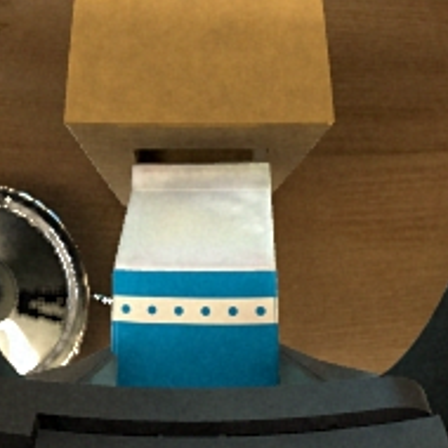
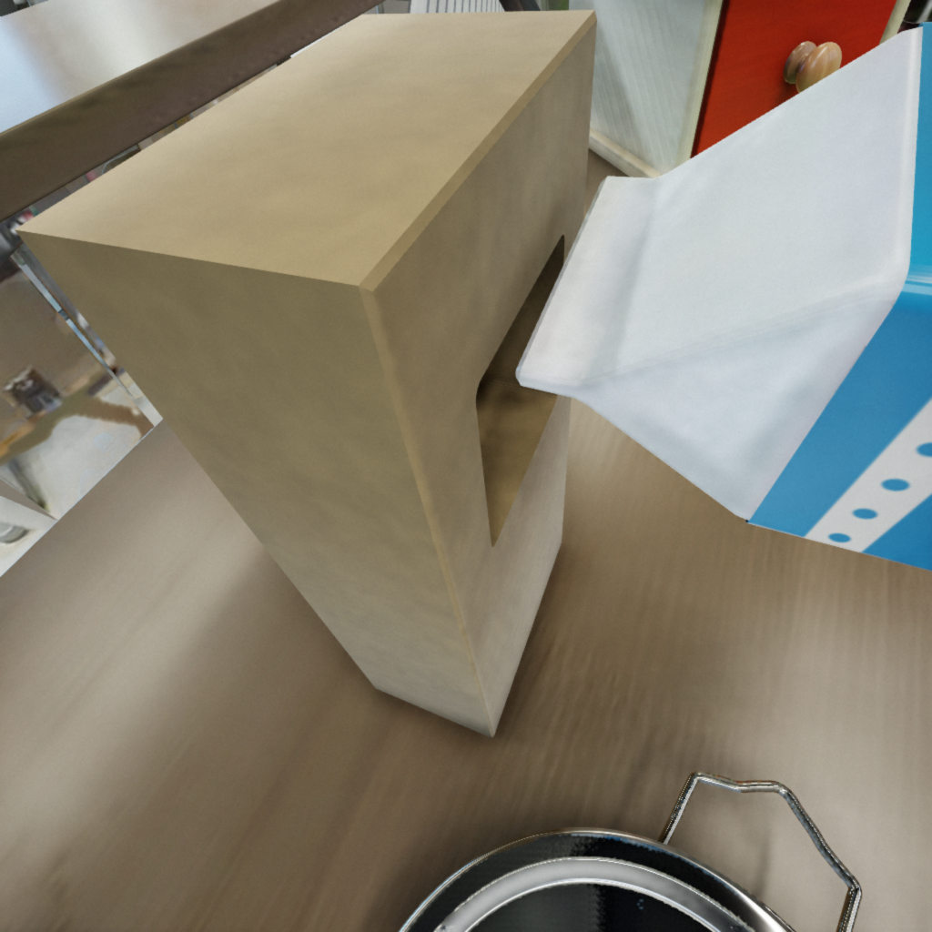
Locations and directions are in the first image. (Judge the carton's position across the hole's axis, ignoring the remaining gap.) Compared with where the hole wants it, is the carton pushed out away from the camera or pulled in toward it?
Pulled in
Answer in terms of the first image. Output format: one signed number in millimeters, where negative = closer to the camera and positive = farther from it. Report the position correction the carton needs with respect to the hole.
25
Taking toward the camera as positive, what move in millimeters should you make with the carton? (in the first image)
-25 mm
